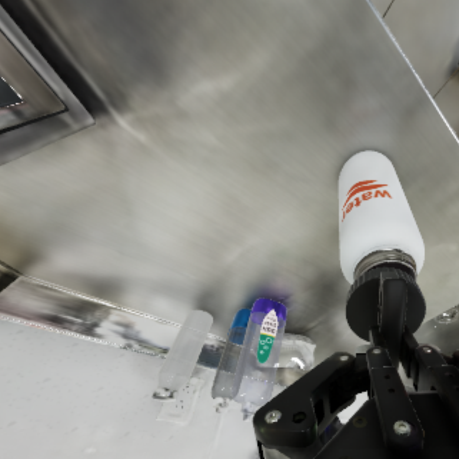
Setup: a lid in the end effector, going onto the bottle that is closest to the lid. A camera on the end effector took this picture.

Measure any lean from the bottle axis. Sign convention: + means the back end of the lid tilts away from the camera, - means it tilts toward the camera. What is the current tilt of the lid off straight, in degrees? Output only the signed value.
-21
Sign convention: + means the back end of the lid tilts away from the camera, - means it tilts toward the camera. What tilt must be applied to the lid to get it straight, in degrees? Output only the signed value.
+21
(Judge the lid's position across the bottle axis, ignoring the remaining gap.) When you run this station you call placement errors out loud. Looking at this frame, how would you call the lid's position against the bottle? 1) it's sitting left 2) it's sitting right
1
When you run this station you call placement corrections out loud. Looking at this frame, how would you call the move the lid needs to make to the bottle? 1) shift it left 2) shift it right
2
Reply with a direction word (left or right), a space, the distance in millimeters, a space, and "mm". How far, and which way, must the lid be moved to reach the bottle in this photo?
right 6.1 mm
